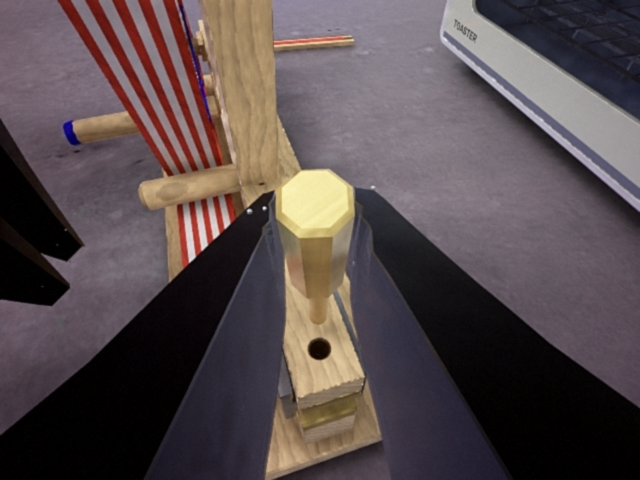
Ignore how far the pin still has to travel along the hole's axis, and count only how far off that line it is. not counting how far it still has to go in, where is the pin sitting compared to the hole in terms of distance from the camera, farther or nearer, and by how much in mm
farther, 8.6 mm

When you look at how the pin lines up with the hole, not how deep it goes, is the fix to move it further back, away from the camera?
No

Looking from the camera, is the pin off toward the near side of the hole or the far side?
Far side

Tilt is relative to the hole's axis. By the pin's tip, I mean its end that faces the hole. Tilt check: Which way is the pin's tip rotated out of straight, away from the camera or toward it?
The tip is rotated 16° away from the camera.
